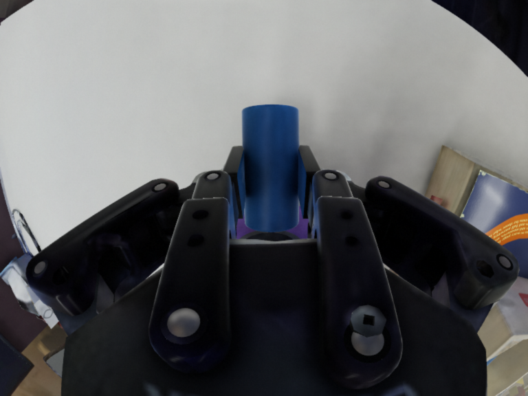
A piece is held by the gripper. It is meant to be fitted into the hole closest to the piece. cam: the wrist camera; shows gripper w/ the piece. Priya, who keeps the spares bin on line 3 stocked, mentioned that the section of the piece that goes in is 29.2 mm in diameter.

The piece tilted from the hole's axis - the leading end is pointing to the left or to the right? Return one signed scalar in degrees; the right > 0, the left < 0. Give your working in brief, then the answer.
Leading end at [271, 223]
50 mm back along its center line: [270, 128]
If it were straight, that would be at [270, 129]
The difference has a component of 0.7 px to the right
At about 2.05 px/mm, that's 0.7 / 2.05 = 0.3 mm
Its rear end leans asin(0.3 / 50) = 0° that way
So: 0
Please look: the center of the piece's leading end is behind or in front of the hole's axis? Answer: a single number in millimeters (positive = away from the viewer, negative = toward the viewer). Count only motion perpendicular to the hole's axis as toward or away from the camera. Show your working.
Leading end at [271, 223], hole at [269, 247]
Gap along the axis ≈ 11.2 mm
Pushed straight in, it lands at [272, 240]
Its miss has a component of 7.3 px away from the viewer
Scale that way ≈ 1.03 px/mm
Offset = 7.3 / 1.03 = 7.1 mm
So: 7.1
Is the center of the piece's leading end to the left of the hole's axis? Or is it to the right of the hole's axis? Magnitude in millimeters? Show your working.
Leading end at [271, 223], hole at [269, 247]
Gap along the axis ≈ 11.2 mm
Pushed straight in, it lands at [272, 240]
Its miss has a component of 3.0 px to the right
Scale that way ≈ 1.81 px/mm
Offset = 3.0 / 1.81 = 1.7 mm
So: right, 1.7 mm
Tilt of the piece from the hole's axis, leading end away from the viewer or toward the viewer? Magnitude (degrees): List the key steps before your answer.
If it were straight, the piece would be seen about 60° from end-on
It's seen about 71° from end-on
Its rear end leans 71 - 60 = 11° away from the viewer, so its leading end points toward the viewer
So: toward, 11°
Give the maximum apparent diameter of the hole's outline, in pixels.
58 px
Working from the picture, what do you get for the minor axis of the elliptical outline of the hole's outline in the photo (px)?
34 px
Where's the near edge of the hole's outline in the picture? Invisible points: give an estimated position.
[269, 266]
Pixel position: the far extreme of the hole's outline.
[269, 232]
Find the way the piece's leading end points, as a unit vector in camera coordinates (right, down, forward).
[0.02, 0.98, 0.21]
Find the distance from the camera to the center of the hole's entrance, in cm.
12.6 cm
